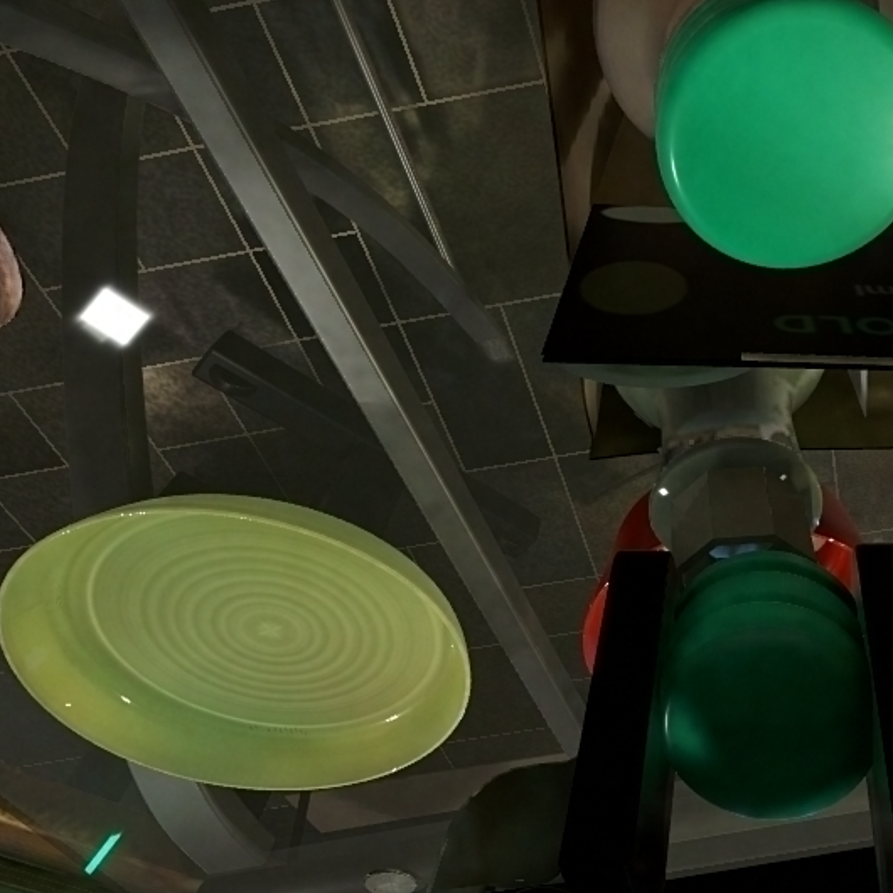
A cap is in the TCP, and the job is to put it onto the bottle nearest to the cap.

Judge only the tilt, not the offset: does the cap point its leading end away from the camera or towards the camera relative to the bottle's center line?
away
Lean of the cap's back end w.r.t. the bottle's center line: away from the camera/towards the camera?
towards
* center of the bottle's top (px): (745, 588)
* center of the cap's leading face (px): (767, 638)
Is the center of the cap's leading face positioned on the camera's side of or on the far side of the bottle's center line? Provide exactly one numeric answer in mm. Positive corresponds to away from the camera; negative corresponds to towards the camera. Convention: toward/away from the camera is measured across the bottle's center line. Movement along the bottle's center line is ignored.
4.1
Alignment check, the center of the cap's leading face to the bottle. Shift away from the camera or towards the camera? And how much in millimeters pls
towards, 4.1 mm
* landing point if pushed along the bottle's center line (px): (762, 606)
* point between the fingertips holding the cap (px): (765, 598)
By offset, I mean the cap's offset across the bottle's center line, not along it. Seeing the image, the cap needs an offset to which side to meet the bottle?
The left
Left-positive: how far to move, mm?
2.1 mm
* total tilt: 20.1°
